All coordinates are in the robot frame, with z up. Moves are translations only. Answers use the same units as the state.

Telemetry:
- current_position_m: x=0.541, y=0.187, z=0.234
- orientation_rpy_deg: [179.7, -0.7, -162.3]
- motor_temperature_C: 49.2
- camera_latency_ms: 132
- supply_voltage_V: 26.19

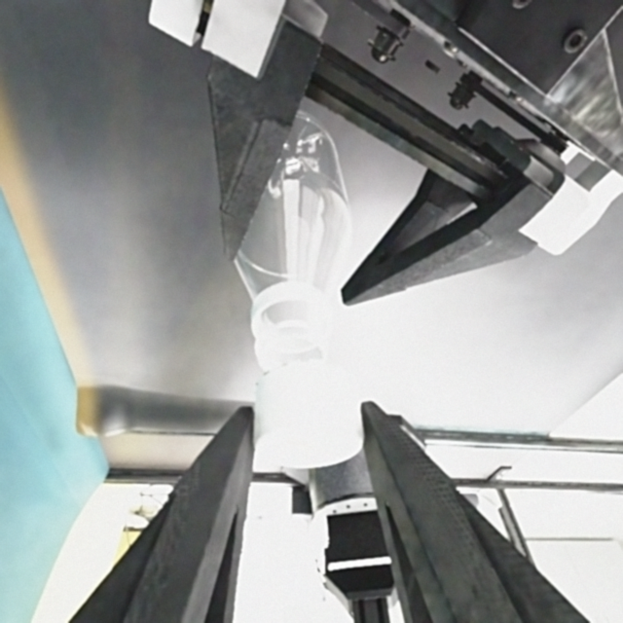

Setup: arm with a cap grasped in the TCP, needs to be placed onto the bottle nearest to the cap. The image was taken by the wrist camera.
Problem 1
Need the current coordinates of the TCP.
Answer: x=0.541, y=0.187, z=0.234

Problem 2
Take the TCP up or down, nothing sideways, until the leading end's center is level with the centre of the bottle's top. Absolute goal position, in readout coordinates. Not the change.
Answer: x=0.541, y=0.187, z=0.214

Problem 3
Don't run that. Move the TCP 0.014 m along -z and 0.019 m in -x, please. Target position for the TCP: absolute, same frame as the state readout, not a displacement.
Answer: x=0.522, y=0.187, z=0.220
